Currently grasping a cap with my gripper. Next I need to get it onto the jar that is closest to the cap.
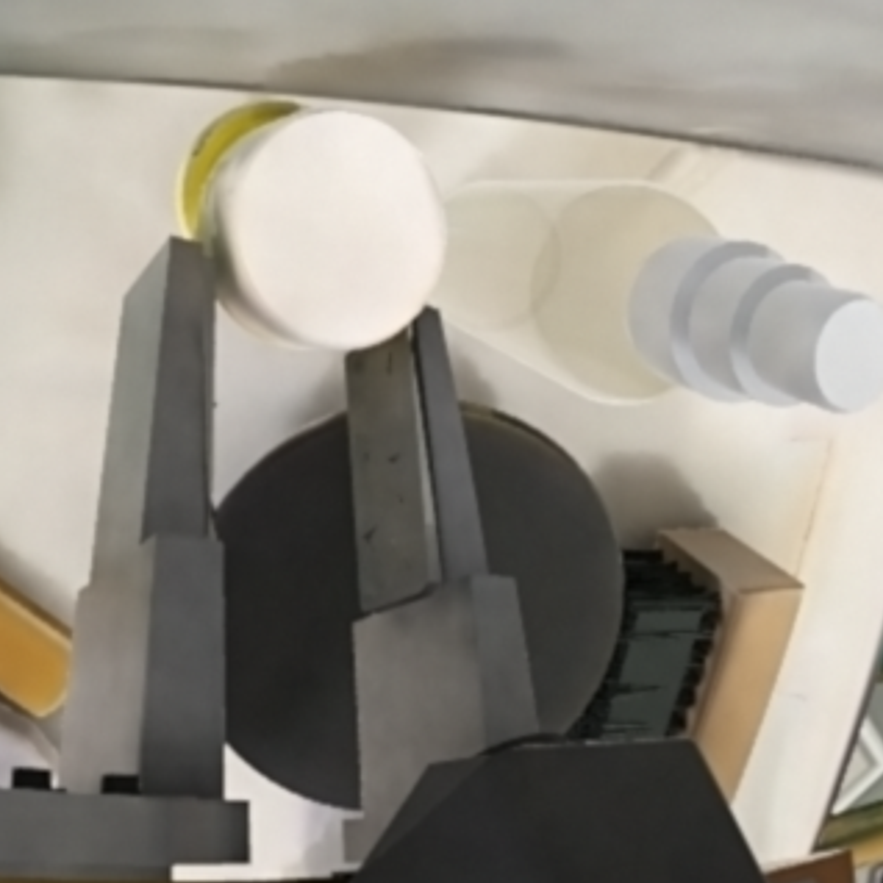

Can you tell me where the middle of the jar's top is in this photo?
[283, 197]
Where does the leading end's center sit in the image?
[302, 234]
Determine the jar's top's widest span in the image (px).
163 px
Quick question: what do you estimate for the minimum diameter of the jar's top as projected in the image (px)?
161 px
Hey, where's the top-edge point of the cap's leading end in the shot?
[296, 121]
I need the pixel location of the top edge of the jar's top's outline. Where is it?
[283, 115]
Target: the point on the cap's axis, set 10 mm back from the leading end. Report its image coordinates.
[333, 228]
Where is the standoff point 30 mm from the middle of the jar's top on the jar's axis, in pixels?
[303, 199]
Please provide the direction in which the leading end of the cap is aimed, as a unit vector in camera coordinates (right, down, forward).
[-0.33, 0.00, 0.94]
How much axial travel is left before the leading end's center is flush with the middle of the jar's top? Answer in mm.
Unclear when looking along the axis: about 19 to 36 mm. A side view would settle it.
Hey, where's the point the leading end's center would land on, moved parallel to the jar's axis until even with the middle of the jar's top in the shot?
[287, 228]
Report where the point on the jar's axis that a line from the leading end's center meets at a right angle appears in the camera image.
[297, 199]
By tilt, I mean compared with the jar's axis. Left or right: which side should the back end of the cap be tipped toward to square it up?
Left
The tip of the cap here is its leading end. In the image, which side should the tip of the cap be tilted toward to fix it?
Right
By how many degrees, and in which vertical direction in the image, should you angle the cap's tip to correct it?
7.0° up
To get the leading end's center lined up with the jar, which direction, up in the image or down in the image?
up
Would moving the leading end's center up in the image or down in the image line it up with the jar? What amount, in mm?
up, 4.9 mm
